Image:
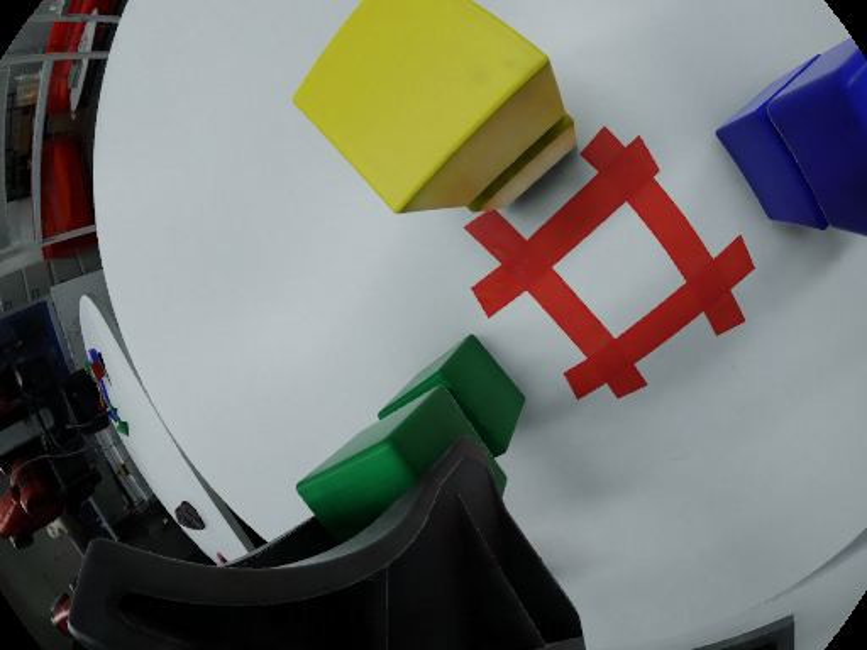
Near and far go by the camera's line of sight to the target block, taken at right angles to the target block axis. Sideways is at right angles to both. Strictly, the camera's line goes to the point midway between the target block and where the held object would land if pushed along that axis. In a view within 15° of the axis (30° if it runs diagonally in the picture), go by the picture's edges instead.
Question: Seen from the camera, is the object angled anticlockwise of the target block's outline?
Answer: No

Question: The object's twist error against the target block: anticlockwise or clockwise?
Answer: The twist error is clockwise.

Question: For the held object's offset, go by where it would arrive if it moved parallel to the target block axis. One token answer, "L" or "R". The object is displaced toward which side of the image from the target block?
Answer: R

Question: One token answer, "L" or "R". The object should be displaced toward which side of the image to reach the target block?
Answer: L

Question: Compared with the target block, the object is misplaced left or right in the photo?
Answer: Right

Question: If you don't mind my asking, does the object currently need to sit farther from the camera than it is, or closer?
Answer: farther

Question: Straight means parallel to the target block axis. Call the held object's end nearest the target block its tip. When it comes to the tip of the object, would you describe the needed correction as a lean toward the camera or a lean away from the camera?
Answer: Toward

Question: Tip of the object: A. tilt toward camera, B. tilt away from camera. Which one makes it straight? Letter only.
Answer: A
